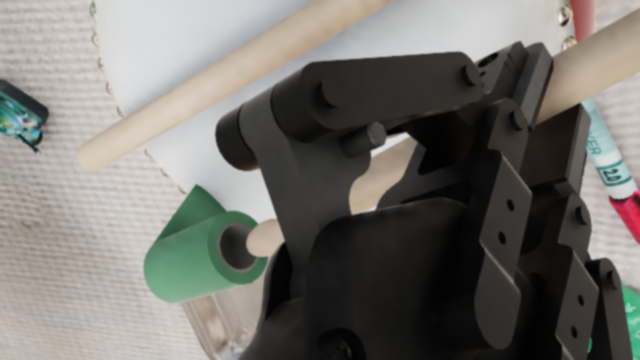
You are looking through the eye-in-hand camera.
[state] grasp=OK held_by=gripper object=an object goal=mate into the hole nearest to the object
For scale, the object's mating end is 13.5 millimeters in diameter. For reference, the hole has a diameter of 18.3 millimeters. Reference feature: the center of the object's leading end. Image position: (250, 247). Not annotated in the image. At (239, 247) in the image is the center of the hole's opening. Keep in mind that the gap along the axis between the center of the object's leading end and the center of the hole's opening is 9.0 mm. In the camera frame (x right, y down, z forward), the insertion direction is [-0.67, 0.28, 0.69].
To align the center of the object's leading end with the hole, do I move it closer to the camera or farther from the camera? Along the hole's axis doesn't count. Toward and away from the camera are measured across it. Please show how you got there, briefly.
Leading end at (250, 247), hole at (239, 247)
Gap along the axis ≈ 9.0 mm
Pushed straight in, it lands at (237, 252)
Its miss has a component of 3.3 px closer to the camera
Scale that way ≈ 2.0 px/mm
Offset = 3.3 / 2.0 = 1.6 mm
Answer: Farther

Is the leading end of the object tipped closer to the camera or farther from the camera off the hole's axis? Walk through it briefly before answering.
If it were straight, the object would be seen about 38° from end-on
It's seen about 51° from end-on
Its rear end leans 51 - 38 = 13° farther from the camera, so its leading end points closer to the camera
Answer: Closer

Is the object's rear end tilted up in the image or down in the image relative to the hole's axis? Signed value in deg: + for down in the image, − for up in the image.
-7
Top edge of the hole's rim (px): (231, 225)
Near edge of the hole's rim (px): (221, 253)
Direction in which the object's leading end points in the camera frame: [-0.75, 0.43, 0.50]
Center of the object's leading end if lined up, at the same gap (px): (252, 242)
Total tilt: 15 deg
